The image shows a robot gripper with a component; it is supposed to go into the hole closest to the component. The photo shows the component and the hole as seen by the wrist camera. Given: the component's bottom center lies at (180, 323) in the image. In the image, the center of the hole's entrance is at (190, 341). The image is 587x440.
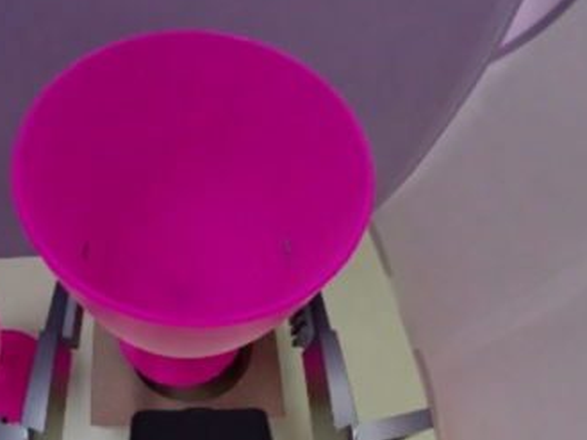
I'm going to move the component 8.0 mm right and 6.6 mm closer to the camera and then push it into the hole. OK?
No. Swing the component's top 4° farther from the camera, pivoting on its bottom. Then make that move, and slide it straight in.
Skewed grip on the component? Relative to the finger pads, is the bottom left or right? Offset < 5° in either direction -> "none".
none
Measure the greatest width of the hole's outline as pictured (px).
125 px
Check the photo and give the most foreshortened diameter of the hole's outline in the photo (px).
117 px
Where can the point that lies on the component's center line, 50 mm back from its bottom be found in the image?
(182, 299)
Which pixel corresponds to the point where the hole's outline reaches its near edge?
(179, 401)
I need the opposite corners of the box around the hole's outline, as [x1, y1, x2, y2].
[127, 284, 252, 402]
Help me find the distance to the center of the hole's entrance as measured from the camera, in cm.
24.8 cm
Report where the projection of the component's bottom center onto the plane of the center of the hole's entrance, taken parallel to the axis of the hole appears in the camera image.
(179, 328)
